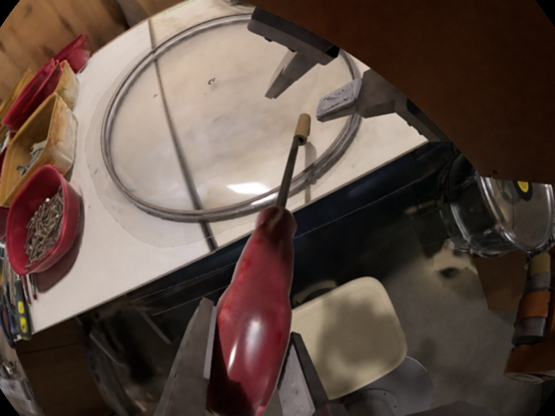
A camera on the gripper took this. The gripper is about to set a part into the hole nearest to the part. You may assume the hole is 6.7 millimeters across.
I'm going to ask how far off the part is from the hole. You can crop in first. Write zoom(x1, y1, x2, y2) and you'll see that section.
zoom(250, 90, 350, 190)
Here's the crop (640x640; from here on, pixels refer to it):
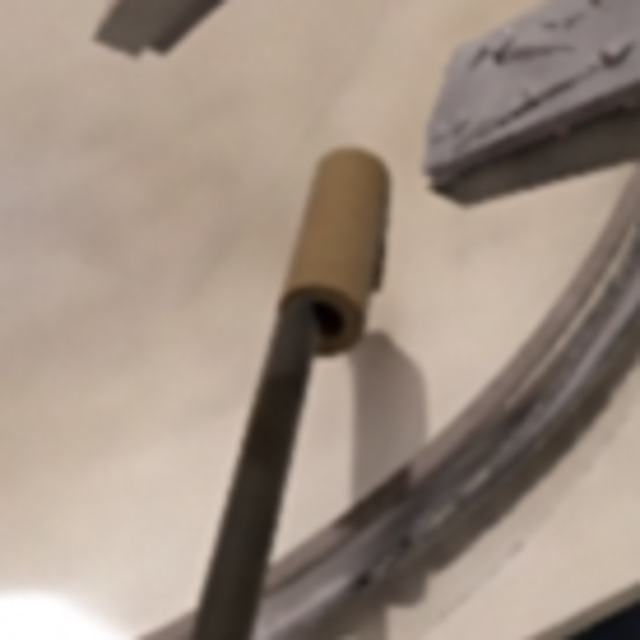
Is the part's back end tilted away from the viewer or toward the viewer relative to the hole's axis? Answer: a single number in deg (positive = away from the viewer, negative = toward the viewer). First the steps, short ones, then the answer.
Leading end at (303, 299)
50 mm back along its center line: (252, 510)
If it were straight, that would be at (240, 553)
The difference has a component of 42.1 px toward the viewer
At about 6.65 px/mm, that's 42.1 / 6.65 = 6.3 mm
Its back end leans asin(6.3 / 50) = 7° that way, so its leading end points away from the viewer
Final answer: -7
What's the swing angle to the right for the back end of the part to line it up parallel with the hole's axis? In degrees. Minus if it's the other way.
0
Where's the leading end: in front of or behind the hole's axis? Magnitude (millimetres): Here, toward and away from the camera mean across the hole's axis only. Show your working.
Leading end at (303, 299), hole at (320, 321)
Gap along the axis ≈ 1.0 mm
Pushed straight in, it lands at (304, 295)
Its miss has a component of 22.3 px toward the viewer
Scale that way ≈ 5.98 px/mm
Offset = 22.3 / 5.98 = 3.7 mm
Final answer: in front, 3.7 mm
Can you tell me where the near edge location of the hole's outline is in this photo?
(324, 301)
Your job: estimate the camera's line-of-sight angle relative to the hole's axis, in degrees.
35°
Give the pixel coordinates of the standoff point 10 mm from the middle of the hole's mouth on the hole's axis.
(310, 364)
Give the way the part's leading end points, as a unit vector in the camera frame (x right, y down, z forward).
[0.18, -0.70, 0.69]
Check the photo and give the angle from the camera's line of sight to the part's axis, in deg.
28°
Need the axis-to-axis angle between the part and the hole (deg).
7°
